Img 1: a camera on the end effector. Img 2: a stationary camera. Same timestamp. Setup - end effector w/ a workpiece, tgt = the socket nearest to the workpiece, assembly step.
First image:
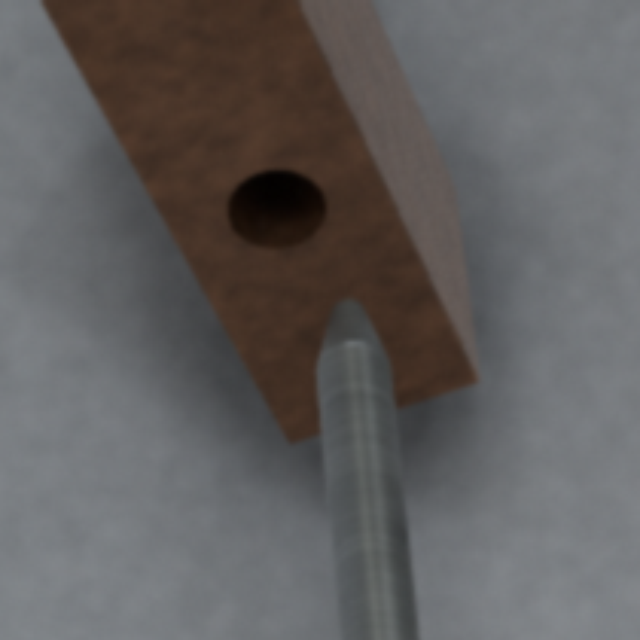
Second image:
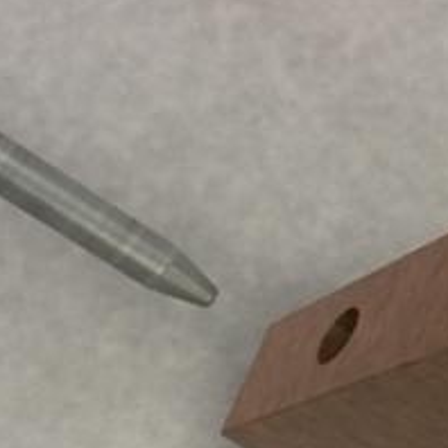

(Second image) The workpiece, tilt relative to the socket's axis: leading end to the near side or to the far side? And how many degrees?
0 degrees
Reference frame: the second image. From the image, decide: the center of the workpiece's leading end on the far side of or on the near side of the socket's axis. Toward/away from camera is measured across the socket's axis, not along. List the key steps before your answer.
The second image: leading end at (212, 299), socket at (338, 335)
The first image: leading end at (347, 310), socket at (276, 209)
Let g be the gap along the axis, d the offset away from the second image's camera, and s the offset downward in the second image
s ≈ 4.5 mm
In the second image it looks 14.6 mm out along the axis: 0.94 g + 0.34 d - 0.01 s = 14.6
In the first image it looks 8.3 mm out along the axis: 0.65 g + 0.75 d + 0.11 s = 8.3
Solving: g = 17.2 mm, d = -4.5 mm
Answer: near side
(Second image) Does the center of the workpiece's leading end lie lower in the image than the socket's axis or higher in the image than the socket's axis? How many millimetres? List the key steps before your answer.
Leading end at (212, 299), socket at (338, 335)
Gap along the axis ≈ 17.1 mm
Pushed straight in, it lands at (328, 373)
Its miss has a component of 36.6 px toward the bottom of the picture
Scale that way ≈ 8.05 px/mm
Offset = 36.6 / 8.05 = 4.5 mm
Answer: lower, 4.5 mm
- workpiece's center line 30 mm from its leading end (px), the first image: (373, 580)
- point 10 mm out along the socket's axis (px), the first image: (283, 290)
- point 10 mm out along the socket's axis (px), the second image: (273, 293)
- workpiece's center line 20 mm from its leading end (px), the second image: (63, 204)
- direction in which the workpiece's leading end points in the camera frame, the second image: [0.78, 0.51, 0.36]
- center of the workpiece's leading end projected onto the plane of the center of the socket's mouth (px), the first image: (334, 170)
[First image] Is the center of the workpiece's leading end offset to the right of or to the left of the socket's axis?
right
